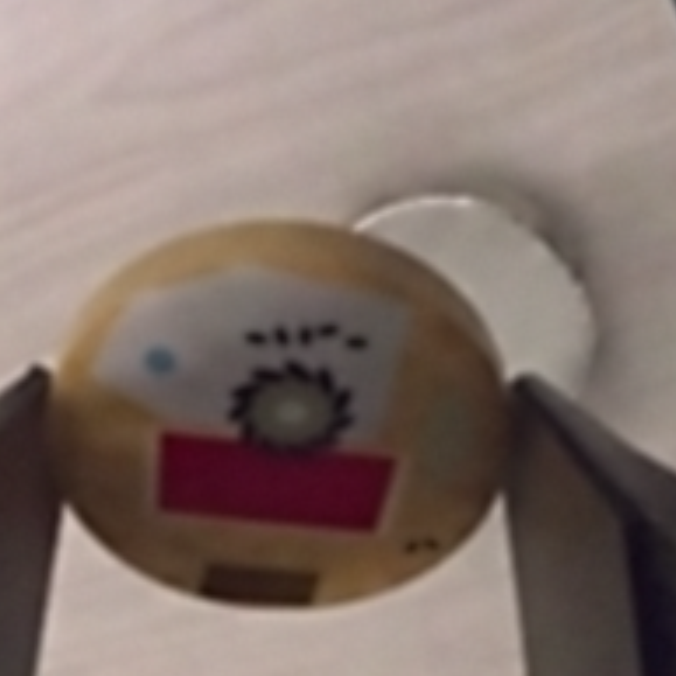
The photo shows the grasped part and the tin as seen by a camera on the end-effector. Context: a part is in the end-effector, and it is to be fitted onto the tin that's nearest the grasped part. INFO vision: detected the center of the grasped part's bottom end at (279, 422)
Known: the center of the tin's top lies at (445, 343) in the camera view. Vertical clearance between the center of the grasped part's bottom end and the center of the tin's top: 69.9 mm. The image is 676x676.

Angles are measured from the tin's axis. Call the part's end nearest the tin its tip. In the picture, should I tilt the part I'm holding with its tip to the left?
No
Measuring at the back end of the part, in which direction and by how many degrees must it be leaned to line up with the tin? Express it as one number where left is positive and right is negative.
+11°
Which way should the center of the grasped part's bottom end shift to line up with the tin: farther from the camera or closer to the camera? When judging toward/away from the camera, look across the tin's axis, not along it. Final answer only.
Farther
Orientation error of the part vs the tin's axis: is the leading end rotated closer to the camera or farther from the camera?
Closer
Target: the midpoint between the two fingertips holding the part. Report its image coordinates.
(279, 365)
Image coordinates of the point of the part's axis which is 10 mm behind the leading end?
(277, 466)
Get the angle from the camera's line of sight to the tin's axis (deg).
21 deg
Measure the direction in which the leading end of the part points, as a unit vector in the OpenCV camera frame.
[0.04, -0.62, 0.78]
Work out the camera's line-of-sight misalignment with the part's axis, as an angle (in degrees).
40 deg
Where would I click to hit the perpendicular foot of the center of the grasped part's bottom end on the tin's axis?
(433, 504)
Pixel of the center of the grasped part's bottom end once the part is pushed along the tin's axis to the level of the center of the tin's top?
(337, 284)
